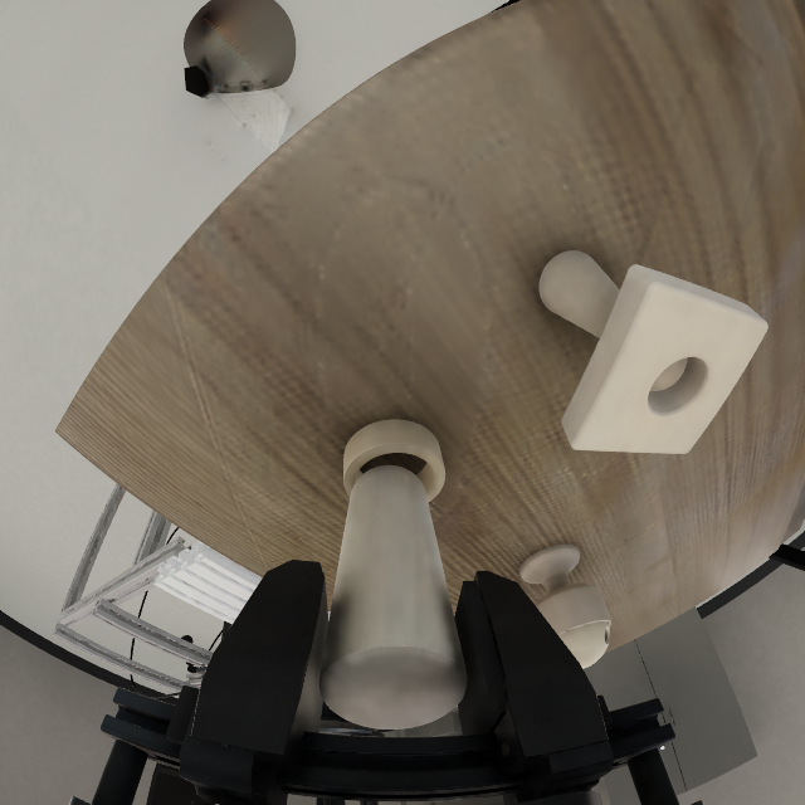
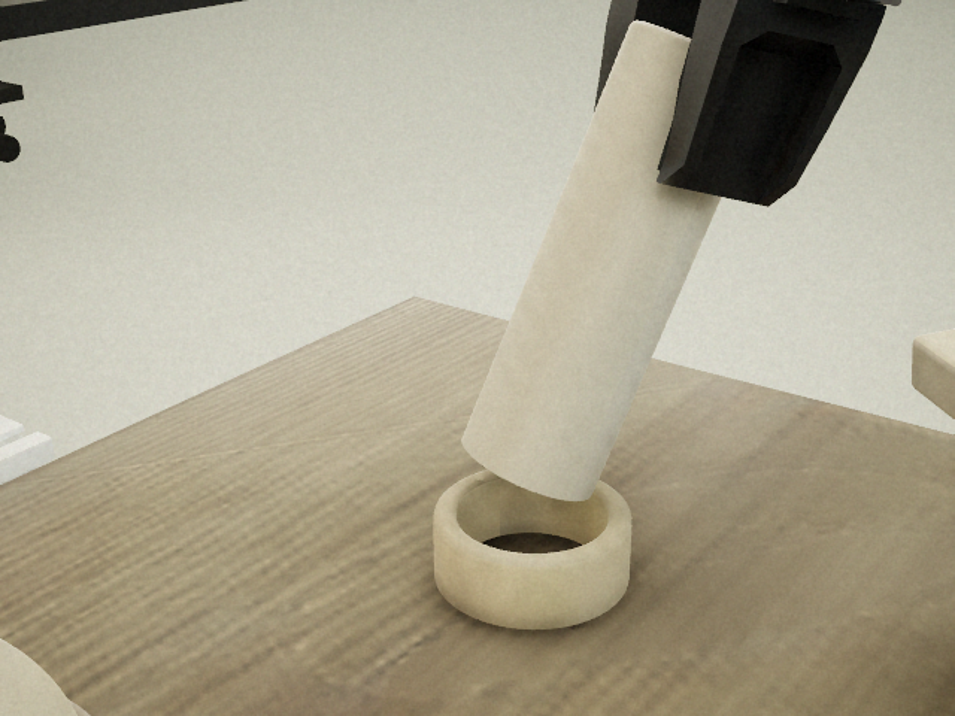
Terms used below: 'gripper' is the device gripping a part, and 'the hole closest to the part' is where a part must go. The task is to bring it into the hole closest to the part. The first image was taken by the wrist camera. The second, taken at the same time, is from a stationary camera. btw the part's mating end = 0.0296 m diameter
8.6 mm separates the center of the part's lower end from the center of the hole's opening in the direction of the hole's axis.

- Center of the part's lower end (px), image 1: (388, 500)
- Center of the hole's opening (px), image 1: (395, 483)
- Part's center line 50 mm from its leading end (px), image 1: (393, 576)
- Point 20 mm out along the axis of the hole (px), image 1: (399, 522)
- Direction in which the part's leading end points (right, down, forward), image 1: [-0.06, -0.20, 0.98]
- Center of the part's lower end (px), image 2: (526, 466)
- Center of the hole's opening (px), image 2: (532, 509)
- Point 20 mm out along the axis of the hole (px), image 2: (533, 424)
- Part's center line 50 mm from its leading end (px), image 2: (623, 246)
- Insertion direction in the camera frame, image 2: [0.00, 0.92, 0.40]
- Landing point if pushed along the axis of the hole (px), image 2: (526, 502)
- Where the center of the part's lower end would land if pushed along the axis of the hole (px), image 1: (387, 484)
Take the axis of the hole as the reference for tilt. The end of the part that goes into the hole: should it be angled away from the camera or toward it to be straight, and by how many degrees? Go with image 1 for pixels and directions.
Toward the camera, 24°
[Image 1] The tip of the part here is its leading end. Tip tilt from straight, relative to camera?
24° away from the camera.
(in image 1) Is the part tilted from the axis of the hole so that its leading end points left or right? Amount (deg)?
0°
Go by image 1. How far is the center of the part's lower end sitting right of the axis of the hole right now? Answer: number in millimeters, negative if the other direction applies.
-3
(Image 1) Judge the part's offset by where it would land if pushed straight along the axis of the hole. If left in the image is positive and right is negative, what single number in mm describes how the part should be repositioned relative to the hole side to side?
-3 mm
